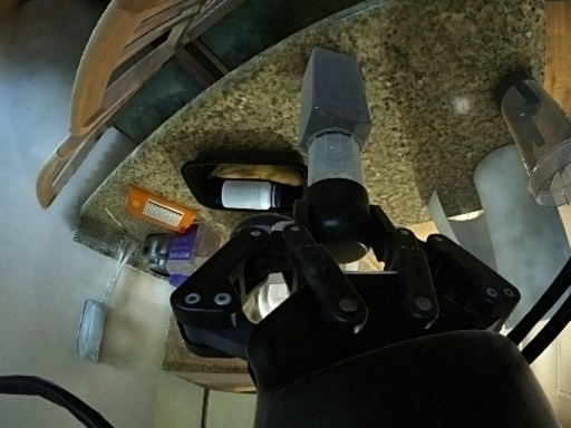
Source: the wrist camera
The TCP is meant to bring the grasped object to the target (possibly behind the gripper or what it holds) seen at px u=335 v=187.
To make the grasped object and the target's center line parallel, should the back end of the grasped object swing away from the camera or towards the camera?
Away
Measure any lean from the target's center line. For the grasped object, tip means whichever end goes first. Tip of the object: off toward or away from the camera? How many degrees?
Away, 4°
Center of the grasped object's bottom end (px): (335, 199)
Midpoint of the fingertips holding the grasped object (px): (335, 214)
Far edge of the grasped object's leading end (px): (335, 217)
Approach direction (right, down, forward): [0.09, -0.87, 0.48]
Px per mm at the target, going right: 1.4
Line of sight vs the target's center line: 55°
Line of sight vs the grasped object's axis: 54°
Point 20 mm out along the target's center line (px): (335, 212)
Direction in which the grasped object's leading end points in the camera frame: [0.08, -0.84, 0.54]
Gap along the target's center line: 10.1 mm
